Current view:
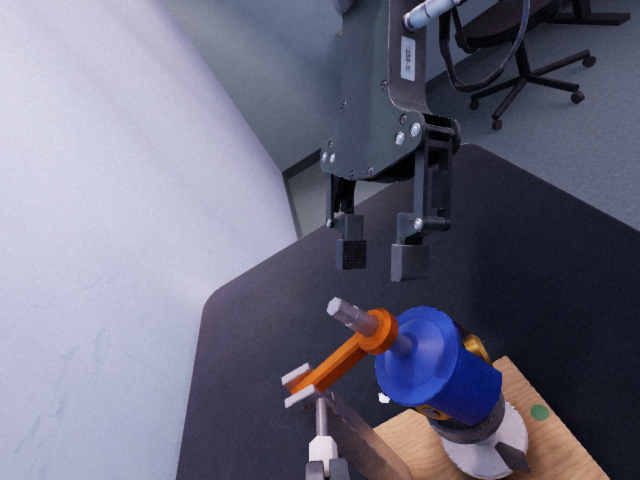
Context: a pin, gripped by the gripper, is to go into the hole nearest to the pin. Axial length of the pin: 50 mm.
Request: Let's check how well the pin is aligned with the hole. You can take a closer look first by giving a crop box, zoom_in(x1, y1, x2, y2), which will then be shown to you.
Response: zoom_in(260, 370, 360, 470)
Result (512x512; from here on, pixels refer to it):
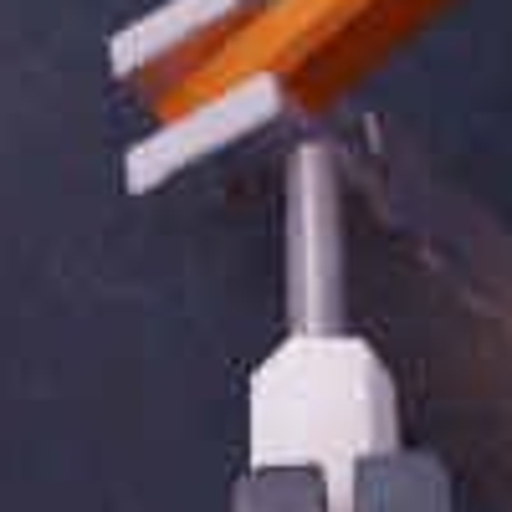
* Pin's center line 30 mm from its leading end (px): [322, 396]
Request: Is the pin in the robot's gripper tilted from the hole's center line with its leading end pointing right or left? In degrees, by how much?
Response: Right, 8°
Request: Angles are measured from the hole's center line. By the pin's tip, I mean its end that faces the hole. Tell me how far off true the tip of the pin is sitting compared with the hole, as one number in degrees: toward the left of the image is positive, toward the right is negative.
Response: -8°
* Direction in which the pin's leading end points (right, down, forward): [-0.03, -0.39, 0.92]
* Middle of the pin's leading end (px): [313, 156]
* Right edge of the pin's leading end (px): [339, 153]
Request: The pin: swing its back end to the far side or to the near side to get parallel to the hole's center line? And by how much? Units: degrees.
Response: Far side, 8°
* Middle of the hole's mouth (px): [248, 193]
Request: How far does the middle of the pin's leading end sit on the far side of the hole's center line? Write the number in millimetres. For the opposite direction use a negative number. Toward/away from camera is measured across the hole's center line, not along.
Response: -6.1
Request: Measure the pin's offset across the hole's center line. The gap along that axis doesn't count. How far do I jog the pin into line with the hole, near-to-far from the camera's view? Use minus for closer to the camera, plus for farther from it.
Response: +6.1 mm
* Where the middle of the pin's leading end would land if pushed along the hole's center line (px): [310, 143]
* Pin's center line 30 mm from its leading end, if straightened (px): [371, 413]
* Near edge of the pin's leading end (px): [309, 136]
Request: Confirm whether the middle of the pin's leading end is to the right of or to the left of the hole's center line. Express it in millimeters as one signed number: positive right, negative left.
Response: +8.0
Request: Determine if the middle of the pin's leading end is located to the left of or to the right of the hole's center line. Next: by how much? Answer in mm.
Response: Right, 8.0 mm
